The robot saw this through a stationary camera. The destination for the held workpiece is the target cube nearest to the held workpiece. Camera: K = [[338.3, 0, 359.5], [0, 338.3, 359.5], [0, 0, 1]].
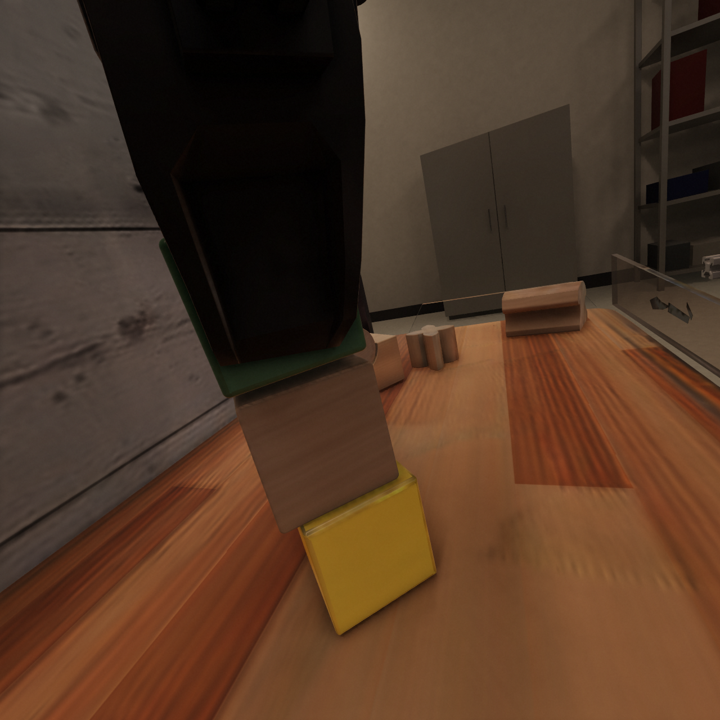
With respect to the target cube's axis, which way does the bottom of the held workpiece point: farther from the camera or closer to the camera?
Farther
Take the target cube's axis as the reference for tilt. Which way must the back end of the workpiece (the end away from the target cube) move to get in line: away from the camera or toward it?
Away from the camera
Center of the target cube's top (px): [292, 367]
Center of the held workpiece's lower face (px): [287, 353]
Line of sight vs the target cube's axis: 76 deg
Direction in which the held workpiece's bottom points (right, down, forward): [0.21, 0.89, 0.40]
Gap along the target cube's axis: 0.0040 m
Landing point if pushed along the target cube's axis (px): [292, 369]
